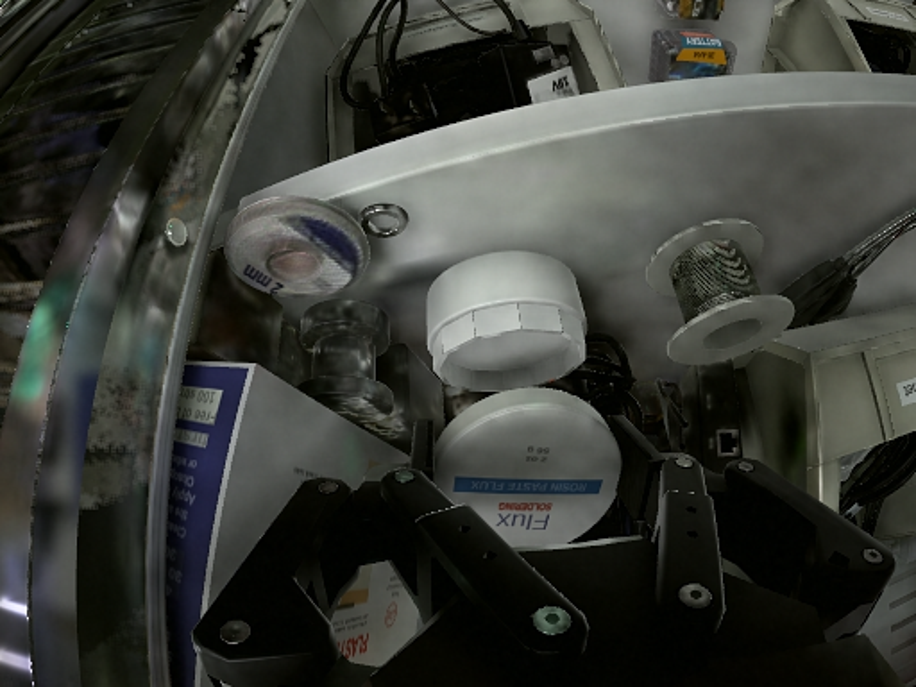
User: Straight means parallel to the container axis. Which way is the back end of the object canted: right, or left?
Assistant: It's canted right.
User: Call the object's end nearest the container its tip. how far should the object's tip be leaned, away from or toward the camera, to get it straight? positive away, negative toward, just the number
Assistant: -42.0°
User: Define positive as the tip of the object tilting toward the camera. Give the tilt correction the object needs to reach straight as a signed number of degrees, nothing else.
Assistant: 42.0
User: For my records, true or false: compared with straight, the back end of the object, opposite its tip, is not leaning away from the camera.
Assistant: True
